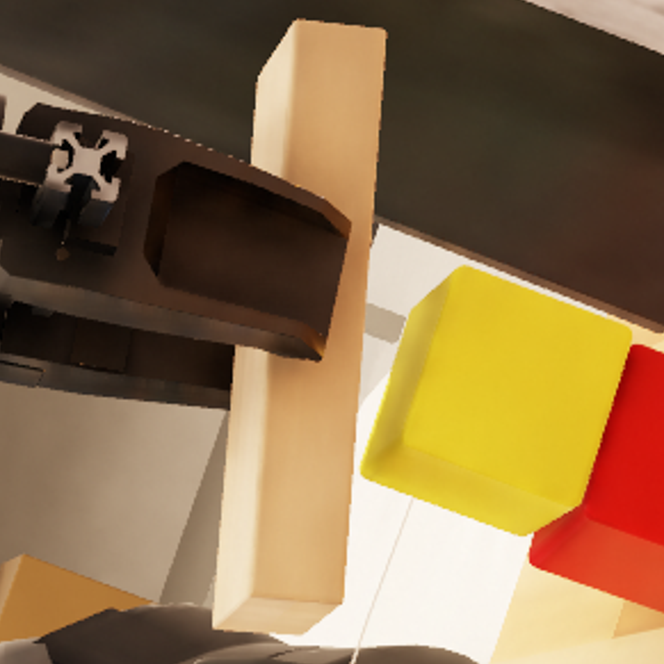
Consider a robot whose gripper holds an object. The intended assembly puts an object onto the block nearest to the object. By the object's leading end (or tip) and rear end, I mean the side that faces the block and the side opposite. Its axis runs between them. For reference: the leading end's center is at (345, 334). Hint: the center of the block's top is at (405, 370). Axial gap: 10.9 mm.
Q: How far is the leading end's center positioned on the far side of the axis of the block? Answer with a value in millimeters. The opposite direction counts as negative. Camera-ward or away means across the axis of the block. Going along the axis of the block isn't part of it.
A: -0.6

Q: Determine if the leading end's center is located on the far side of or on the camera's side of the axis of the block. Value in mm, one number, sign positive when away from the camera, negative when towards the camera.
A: -0.6

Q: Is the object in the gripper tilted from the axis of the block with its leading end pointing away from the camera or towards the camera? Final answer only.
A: away

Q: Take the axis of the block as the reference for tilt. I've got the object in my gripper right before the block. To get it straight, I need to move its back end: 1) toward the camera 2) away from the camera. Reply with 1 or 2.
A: 2

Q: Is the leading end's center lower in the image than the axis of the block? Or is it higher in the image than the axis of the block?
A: higher

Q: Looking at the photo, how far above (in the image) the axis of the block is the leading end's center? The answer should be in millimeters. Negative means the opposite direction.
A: +2.0

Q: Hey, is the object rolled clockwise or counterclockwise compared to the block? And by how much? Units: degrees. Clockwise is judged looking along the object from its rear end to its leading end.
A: counterclockwise, 1°
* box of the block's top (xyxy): [353, 258, 460, 479]
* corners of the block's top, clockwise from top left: (410, 304), (460, 258), (400, 441), (353, 479)
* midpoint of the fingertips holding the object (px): (306, 319)
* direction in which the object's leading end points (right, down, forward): [0.98, 0.13, 0.14]
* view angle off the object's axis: 79°
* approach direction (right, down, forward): [0.93, 0.35, 0.09]
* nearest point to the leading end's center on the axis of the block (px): (340, 345)
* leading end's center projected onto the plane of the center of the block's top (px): (410, 358)
